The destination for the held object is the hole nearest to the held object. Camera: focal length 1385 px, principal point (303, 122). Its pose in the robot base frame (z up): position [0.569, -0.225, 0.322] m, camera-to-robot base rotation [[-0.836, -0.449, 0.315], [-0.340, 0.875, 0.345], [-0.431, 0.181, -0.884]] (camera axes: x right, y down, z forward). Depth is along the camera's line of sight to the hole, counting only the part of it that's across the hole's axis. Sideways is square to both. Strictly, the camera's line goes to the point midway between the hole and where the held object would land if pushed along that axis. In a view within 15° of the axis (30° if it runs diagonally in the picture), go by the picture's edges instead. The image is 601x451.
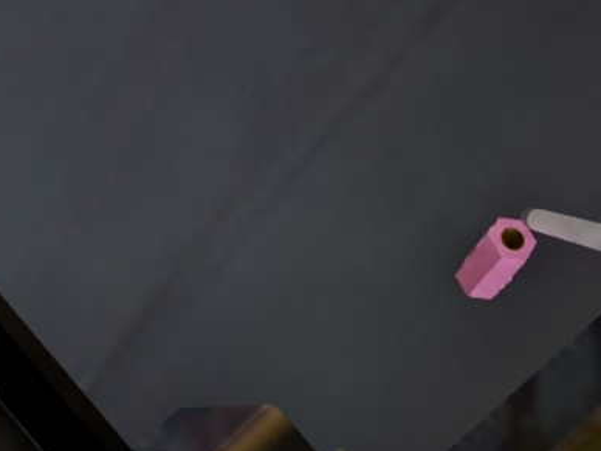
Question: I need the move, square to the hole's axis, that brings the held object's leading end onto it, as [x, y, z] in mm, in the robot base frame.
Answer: [-1.5, -0.2, -0.9]
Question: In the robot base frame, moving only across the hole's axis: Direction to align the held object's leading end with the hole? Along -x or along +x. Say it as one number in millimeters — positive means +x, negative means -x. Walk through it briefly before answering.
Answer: Move right ≈ 1.5 mm, along [-0.97, 0.26, -0.06]
Move to the far side ≈ 1.0 mm, along [-0.10, -0.56, -0.82]
x: 1.5 × -0.97 + 1.0 × -0.1 = -1.6 mm
Answer: -1.6
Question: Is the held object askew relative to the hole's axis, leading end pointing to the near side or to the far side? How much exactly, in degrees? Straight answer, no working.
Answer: far side, 28°
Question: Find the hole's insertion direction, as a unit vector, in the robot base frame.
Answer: [0.24, 0.79, -0.56]
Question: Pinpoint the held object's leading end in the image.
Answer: (523, 216)
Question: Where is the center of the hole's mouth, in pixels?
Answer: (512, 239)
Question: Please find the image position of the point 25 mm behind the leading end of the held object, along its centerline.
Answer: (550, 223)
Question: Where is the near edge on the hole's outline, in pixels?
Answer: (506, 246)
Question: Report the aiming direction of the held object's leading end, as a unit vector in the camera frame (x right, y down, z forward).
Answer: [-0.06, 0.01, 1.00]
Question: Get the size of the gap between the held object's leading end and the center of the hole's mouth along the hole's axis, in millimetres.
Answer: 11.5 mm
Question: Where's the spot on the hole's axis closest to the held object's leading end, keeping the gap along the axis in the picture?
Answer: (531, 217)
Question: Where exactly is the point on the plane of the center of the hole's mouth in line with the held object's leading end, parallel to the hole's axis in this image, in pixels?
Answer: (505, 237)
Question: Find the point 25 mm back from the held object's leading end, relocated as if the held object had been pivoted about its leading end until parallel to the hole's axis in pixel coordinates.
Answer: (568, 164)
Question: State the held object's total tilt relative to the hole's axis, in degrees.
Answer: 30°
